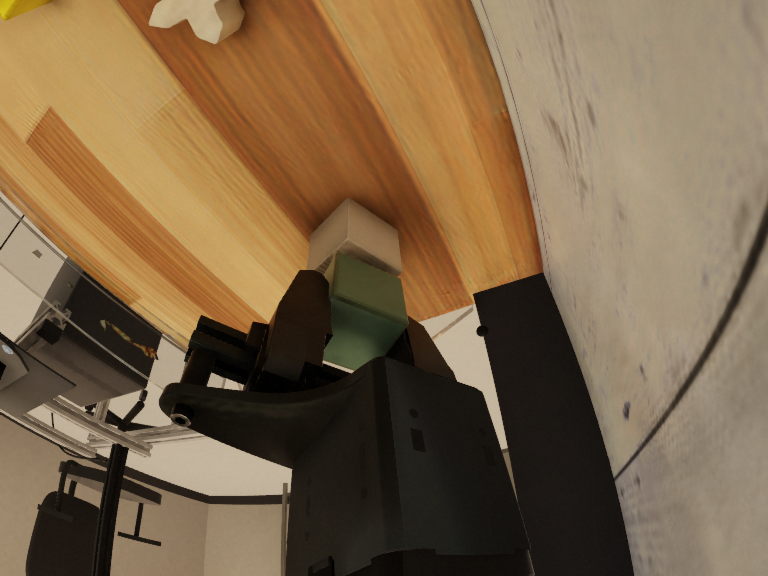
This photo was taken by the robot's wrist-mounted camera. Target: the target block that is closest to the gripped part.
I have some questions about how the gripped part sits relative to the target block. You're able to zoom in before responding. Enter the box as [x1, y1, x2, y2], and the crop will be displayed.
[250, 220, 430, 400]
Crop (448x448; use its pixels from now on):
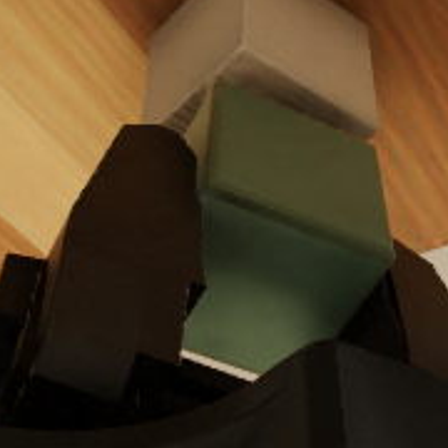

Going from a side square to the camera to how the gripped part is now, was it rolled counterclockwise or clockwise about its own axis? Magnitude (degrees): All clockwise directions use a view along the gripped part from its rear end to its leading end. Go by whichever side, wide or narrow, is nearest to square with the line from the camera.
clockwise, 26°

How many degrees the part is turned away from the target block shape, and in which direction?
13° counterclockwise

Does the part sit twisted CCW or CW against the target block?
It sits twisted 13° CCW.

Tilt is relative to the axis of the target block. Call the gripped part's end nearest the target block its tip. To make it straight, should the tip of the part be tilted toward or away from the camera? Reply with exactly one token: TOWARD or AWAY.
TOWARD

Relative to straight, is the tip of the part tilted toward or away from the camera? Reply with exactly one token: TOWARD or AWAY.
AWAY

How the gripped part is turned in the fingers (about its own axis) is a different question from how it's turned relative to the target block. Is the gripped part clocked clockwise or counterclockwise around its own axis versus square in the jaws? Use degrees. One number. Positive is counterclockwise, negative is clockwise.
2
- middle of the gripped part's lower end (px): (257, 179)
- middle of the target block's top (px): (257, 140)
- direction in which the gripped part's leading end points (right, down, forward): [-0.06, -0.57, 0.82]
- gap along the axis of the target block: 0.0085 m
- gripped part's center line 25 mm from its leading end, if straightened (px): (258, 307)
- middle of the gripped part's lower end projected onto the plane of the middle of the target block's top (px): (258, 141)
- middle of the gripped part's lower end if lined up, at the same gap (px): (257, 177)
